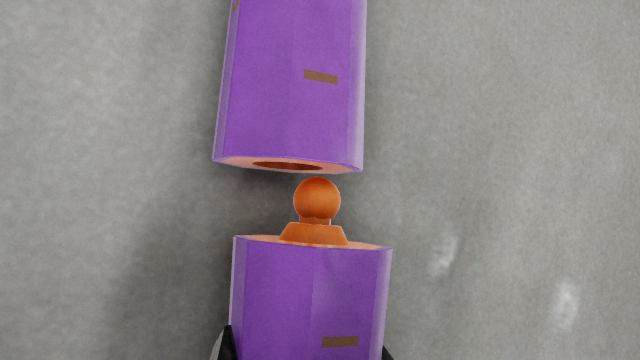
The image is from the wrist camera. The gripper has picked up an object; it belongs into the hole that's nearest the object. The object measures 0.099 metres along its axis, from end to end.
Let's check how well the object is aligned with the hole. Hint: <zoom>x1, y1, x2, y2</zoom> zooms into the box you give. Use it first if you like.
<zoom>180, 90, 450, 360</zoom>
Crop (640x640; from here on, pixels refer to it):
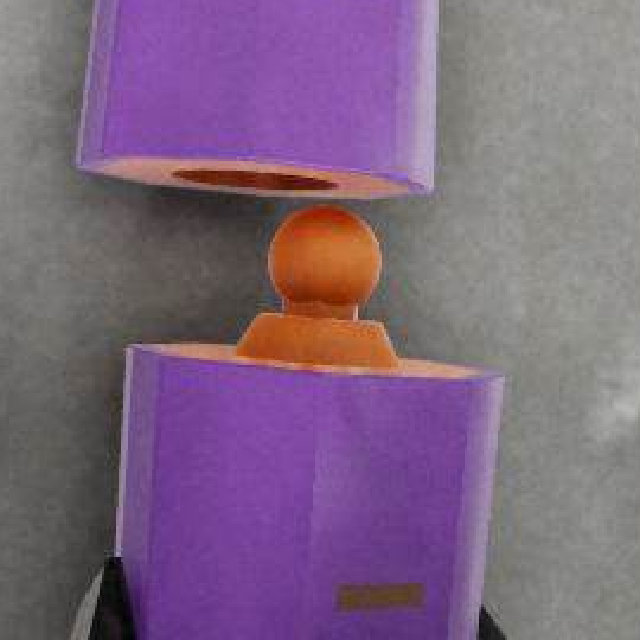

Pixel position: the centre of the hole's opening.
(255, 179)

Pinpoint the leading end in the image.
(329, 205)

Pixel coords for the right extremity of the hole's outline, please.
(337, 185)

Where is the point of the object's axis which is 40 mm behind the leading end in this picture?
(295, 622)

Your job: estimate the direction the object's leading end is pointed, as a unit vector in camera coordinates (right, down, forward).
[0.08, -0.99, 0.08]

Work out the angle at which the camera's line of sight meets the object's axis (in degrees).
85.2°

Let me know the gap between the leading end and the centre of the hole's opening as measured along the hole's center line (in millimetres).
2.4 mm

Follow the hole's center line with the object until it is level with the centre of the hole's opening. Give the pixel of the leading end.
(330, 181)

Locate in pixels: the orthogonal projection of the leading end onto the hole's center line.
(253, 203)

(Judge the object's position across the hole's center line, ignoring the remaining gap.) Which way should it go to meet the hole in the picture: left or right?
Left

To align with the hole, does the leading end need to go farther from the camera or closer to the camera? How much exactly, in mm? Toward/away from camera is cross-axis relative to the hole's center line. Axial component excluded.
Can't tell exactly from this view: somewhere between 2.0 mm farther and 13.0 mm farther. A closer look or another angle would help.

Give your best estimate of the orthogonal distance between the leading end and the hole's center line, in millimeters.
8.9 mm
